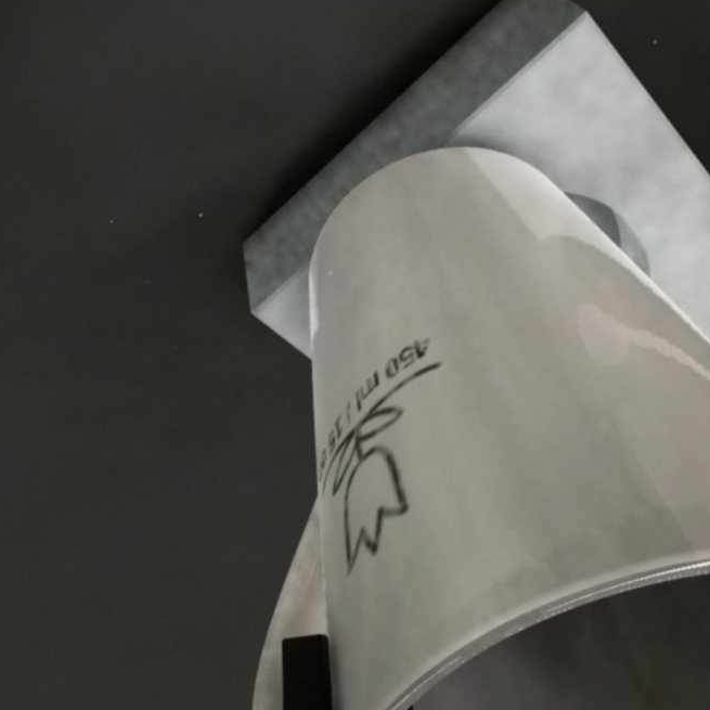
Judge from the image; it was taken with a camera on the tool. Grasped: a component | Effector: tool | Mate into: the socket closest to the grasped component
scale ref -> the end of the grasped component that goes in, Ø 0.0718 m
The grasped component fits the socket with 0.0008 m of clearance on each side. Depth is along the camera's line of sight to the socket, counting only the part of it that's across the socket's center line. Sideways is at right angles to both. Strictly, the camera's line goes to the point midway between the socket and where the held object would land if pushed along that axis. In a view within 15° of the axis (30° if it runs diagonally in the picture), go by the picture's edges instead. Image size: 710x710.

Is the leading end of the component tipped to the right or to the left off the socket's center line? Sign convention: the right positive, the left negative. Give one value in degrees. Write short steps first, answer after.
Leading end at [442, 269]
50 mm back along its center line: [496, 394]
If it were straight, that would be at [502, 390]
The difference has a component of 7.6 px to the left
At about 4.85 px/mm, that's 7.6 / 4.85 = 1.6 mm
Its back end leans asin(1.6 / 50) = 2° that way, so its leading end points to the right
So: +2

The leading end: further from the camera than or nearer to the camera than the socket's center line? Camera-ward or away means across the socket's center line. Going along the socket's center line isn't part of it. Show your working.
Leading end at [442, 269], socket at [521, 311]
Gap along the axis ≈ 6.3 mm
Pushed straight in, it lands at [436, 257]
Its miss has a component of 88.3 px nearer to the camera
Scale that way ≈ 3.01 px/mm
Offset = 88.3 / 3.01 = 29.3 mm
So: Nearer

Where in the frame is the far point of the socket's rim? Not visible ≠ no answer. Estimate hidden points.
[566, 396]

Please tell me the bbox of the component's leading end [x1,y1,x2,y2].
[308, 144, 573, 374]

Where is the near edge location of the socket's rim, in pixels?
[468, 212]

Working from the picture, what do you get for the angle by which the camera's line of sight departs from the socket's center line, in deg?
39°

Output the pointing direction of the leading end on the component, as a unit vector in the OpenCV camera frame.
[-0.11, -0.55, 0.83]

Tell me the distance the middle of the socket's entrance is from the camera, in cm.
24.7 cm

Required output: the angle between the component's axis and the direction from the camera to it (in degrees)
35°

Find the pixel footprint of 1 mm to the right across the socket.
3.7
